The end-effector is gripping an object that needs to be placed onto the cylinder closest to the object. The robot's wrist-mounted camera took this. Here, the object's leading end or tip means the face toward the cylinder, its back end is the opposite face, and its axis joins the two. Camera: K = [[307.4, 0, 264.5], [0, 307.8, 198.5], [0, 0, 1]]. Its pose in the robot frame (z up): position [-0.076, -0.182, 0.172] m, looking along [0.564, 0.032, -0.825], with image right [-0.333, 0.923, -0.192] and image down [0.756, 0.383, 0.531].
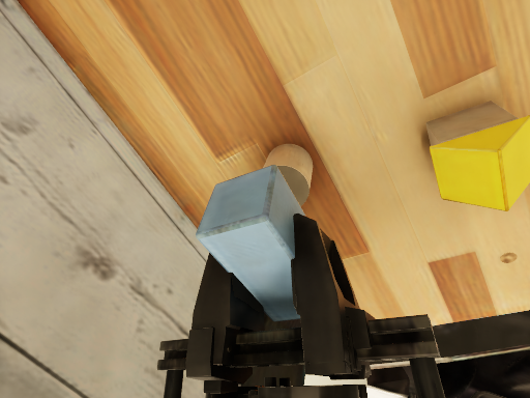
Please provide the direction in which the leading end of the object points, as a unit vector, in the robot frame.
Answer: [-0.13, -0.10, -0.99]

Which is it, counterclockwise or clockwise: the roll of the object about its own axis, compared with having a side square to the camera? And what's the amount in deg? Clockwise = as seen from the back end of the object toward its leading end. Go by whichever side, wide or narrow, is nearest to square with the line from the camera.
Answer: 32 deg counterclockwise

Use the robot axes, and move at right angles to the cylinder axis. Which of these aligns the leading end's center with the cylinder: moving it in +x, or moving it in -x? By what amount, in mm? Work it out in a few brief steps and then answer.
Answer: Move right ≈ -2.3 mm, along [-0.15, 0.99, 0.00]
Move away from the camera ≈ 2.5 mm, along [0.99, 0.15, 0.00]
x: -2.3 × -0.15 + 2.5 × 0.99 = 2.8 mm
Answer: 2.8 mm +x

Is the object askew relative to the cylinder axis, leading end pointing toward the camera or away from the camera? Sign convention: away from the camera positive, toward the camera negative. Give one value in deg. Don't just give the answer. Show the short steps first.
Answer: Leading end at (278, 224)
20 mm back along its center line: (272, 261)
If it were straight, that would be at (269, 255)
The difference has a component of 5.4 px away from the camera
At about 1.87 px/mm, that's 5.4 / 1.87 = 2.9 mm
Its back end leans asin(2.9 / 20) = 8° that way, so its leading end points toward the camera
Answer: -8

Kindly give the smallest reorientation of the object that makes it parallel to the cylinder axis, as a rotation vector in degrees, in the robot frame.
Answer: [6, -8, 0]

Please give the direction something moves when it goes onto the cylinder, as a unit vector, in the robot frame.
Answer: [0.00, 0.00, -1.00]

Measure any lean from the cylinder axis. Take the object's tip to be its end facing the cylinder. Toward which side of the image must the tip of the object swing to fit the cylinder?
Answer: Right

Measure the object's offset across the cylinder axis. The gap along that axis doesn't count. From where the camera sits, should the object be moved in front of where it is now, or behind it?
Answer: behind

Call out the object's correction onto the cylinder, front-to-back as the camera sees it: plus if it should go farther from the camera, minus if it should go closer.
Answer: +2.5 mm
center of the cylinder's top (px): (282, 189)
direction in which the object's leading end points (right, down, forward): [0.14, -0.66, 0.74]
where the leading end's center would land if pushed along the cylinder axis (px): (287, 186)
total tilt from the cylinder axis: 10 deg
